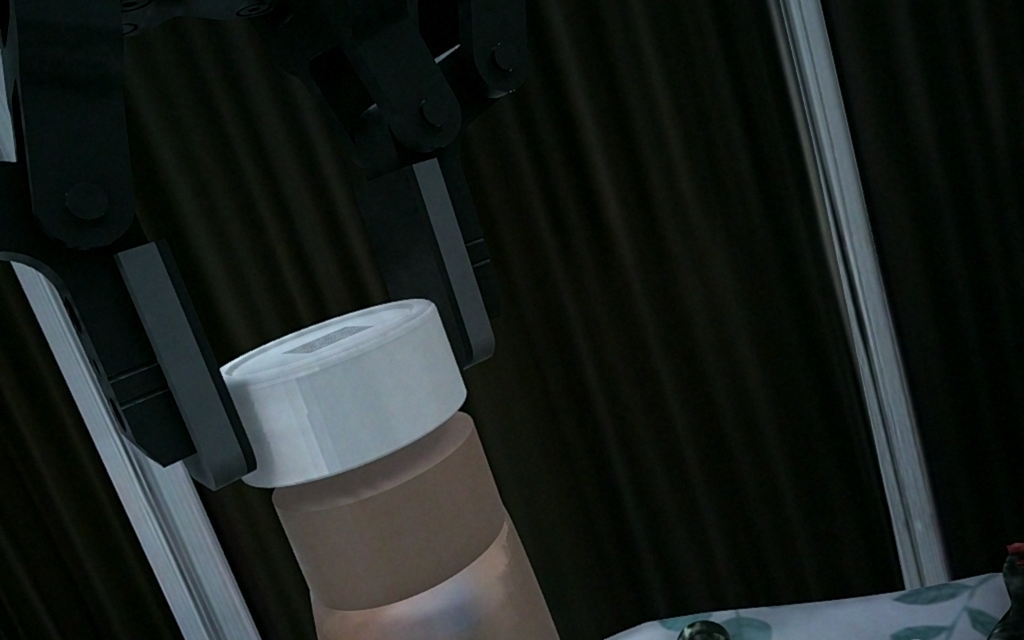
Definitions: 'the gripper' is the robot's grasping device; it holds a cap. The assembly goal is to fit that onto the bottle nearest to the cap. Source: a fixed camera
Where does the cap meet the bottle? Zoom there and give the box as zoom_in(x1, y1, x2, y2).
zoom_in(180, 180, 610, 610)
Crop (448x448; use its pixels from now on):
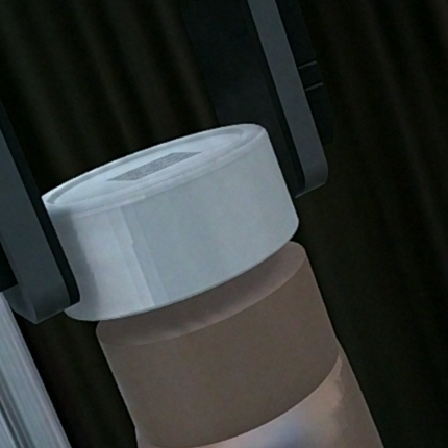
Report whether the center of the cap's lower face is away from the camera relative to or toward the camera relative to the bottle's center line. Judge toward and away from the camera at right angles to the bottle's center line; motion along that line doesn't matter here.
away
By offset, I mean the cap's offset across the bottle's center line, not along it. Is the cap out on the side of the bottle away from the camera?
Yes
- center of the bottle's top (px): [202, 287]
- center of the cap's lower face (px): [184, 261]
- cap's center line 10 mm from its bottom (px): [164, 207]
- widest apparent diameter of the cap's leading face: 251 px
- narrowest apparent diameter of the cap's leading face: 64 px
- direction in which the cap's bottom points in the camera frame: [0.30, 0.93, 0.20]
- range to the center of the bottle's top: 14.3 cm
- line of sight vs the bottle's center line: 72°
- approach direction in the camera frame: [0.31, 0.93, 0.21]
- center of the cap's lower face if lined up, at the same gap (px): [192, 262]
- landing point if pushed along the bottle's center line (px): [193, 285]
